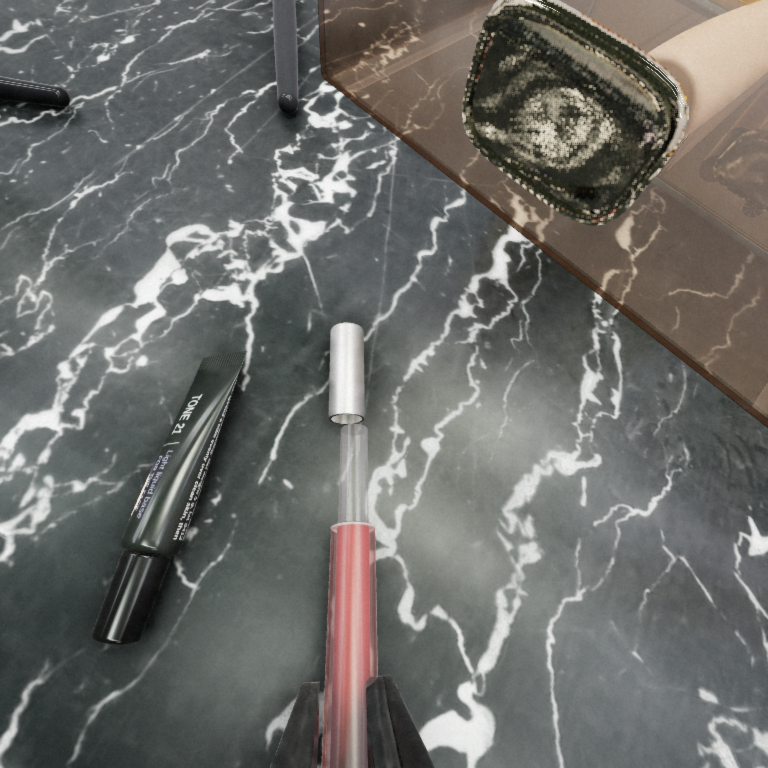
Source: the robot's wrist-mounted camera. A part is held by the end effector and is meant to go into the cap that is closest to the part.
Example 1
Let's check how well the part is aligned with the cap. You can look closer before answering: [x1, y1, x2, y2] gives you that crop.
[280, 390, 420, 530]
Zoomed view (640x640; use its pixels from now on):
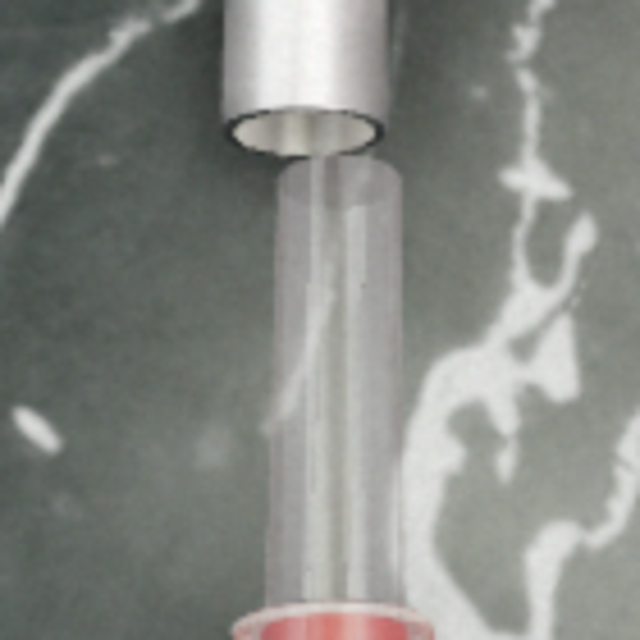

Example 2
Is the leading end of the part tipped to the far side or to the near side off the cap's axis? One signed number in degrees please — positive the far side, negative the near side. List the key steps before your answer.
If it were straight, the part would be seen about 73° from end-on
It's seen about 64° from end-on
Its tail end leans 73 - 64 = 9° to the near side, so its leading end points to the far side
Answer: 9
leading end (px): [339, 182]
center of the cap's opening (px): [304, 133]
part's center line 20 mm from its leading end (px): [336, 409]
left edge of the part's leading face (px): [277, 181]
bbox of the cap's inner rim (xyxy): [235, 111, 374, 154]
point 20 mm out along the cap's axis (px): [303, 370]
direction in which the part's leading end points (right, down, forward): [-0.03, -0.84, 0.54]
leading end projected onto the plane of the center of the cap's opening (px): [339, 142]
